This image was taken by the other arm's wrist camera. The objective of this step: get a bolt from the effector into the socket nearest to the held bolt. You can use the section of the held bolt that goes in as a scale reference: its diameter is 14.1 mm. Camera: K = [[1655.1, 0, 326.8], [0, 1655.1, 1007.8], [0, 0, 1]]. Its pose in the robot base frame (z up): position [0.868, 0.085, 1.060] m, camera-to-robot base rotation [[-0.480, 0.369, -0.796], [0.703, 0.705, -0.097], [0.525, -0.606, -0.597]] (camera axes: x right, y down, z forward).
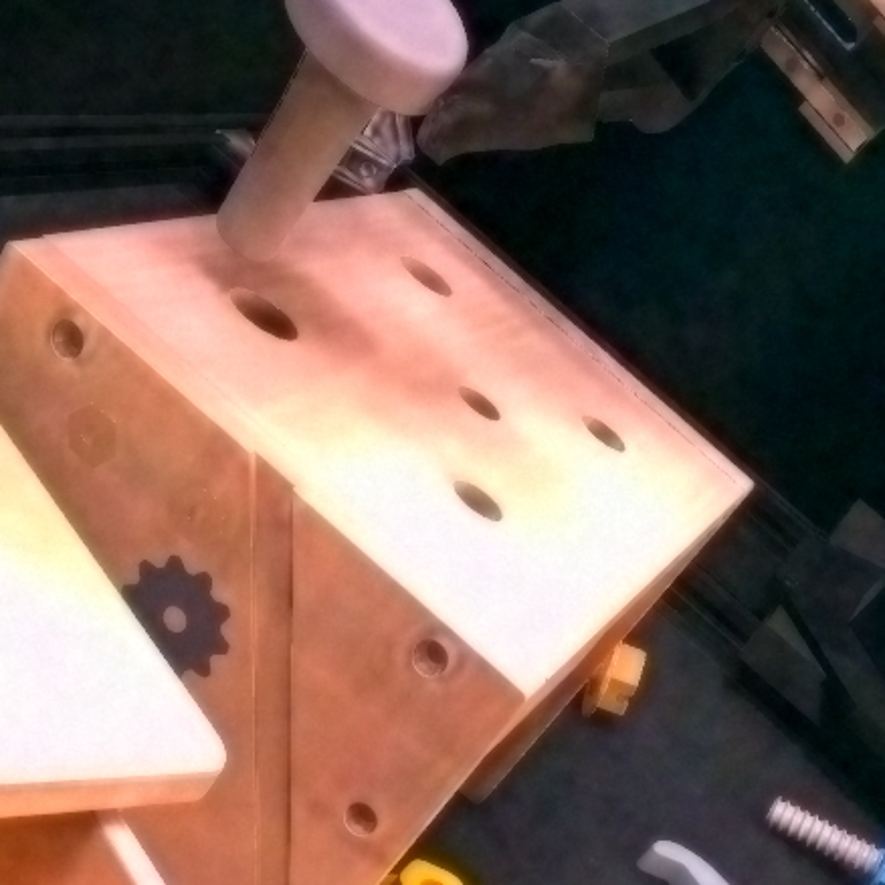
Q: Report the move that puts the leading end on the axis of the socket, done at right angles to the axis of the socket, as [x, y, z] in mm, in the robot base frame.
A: [-4.9, 9.8, 0.0]
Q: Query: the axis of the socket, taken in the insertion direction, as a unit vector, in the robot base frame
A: [0.00, 0.00, -1.00]
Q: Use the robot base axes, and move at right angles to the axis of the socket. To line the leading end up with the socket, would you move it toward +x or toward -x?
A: -x
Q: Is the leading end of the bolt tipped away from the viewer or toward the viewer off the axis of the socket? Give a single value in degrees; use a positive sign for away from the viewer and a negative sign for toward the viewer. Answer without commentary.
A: 14
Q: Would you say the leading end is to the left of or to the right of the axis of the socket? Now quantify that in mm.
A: left, 11.0 mm
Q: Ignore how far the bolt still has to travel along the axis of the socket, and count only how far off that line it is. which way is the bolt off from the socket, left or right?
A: left
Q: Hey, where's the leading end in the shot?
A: (245, 236)
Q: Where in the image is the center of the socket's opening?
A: (264, 314)
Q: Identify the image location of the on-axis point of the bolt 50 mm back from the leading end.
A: (376, 23)
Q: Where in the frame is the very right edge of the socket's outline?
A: (297, 337)
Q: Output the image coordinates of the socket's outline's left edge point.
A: (230, 290)
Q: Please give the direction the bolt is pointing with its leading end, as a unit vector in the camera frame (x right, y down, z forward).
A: [-0.51, 0.41, 0.76]
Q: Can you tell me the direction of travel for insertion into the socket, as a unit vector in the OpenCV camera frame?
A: [-0.53, 0.61, 0.60]
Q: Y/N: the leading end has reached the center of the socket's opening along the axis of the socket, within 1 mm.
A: no
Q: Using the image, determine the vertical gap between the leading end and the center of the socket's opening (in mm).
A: 11.0 mm
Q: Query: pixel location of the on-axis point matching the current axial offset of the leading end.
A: (291, 267)
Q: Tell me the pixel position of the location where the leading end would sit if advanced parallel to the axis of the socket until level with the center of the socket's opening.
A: (218, 283)
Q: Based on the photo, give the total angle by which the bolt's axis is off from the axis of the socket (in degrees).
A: 15 degrees
